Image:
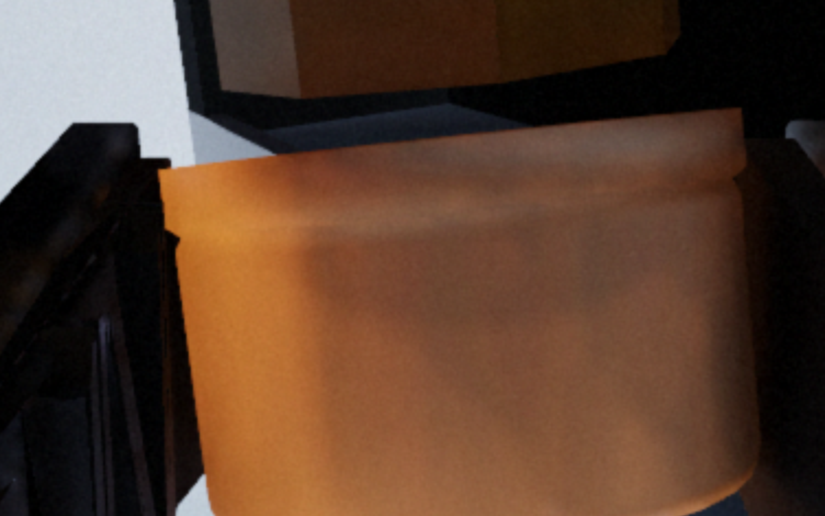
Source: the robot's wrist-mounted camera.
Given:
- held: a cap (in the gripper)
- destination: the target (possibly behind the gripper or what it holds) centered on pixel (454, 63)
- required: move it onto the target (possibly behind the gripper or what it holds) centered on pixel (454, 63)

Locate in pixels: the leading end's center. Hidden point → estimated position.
(448, 140)
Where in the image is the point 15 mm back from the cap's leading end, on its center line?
(477, 414)
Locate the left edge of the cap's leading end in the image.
(162, 170)
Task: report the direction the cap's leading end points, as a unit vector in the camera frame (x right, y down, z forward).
[-0.11, -0.99, -0.06]
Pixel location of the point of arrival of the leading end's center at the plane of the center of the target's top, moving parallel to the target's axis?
(441, 70)
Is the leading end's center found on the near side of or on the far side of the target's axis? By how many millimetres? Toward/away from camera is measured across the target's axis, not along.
Near side, 3 mm
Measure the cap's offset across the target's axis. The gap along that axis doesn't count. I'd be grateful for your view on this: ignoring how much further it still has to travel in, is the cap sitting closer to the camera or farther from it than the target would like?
closer
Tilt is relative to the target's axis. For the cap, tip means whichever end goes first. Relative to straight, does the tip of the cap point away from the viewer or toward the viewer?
away
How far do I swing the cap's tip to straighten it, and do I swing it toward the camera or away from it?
10°, toward the camera
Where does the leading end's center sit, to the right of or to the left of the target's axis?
Left
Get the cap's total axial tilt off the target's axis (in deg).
10 degrees
